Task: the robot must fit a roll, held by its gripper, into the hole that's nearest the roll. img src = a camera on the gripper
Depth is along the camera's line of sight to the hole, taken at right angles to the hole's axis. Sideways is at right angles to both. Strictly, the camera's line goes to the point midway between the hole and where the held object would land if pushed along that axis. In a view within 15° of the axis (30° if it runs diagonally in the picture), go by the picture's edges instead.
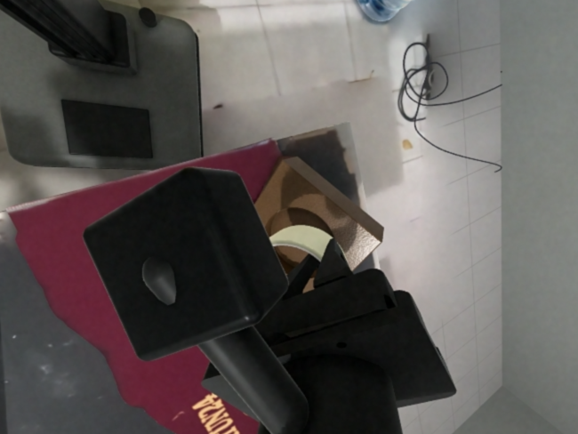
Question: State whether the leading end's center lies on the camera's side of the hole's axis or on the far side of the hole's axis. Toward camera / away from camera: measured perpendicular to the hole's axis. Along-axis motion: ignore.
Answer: Camera's side
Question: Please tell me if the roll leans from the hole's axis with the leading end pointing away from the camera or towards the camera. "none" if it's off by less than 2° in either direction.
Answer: Away
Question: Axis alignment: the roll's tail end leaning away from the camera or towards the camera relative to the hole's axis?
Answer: Towards
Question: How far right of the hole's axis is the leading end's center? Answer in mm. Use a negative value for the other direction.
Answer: 20
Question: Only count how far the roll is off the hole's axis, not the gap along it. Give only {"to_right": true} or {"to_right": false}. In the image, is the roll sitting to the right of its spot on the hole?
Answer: {"to_right": true}
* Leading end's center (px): x=303, y=269
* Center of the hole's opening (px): x=298, y=244
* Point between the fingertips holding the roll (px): x=328, y=247
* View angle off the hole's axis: 34°
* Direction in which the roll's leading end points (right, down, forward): [0.19, -0.16, 0.97]
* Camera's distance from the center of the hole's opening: 27.9 cm
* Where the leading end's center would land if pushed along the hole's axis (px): x=318, y=247
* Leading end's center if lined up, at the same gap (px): x=279, y=265
